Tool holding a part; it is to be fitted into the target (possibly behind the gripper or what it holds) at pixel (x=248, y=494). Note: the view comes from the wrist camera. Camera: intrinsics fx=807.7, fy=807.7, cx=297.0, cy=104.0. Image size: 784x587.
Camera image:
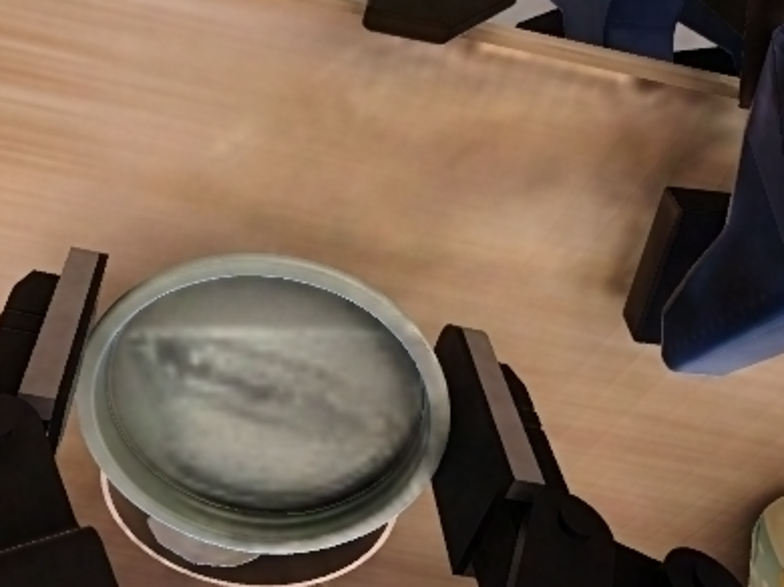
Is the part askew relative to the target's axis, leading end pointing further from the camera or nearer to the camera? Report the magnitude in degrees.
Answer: Further, 4°
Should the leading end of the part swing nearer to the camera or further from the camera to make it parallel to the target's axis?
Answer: Nearer
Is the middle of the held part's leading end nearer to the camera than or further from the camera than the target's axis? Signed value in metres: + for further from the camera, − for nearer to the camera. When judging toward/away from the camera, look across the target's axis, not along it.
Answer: -0.0342
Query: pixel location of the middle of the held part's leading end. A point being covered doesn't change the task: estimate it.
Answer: (264, 386)
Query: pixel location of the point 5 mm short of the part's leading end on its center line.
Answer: (261, 405)
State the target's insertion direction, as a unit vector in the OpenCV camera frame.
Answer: [0.07, -0.44, 0.89]
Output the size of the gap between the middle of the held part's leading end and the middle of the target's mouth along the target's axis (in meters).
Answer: 0.0034 m
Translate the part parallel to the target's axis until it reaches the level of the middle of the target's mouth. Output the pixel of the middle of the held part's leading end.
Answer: (266, 372)
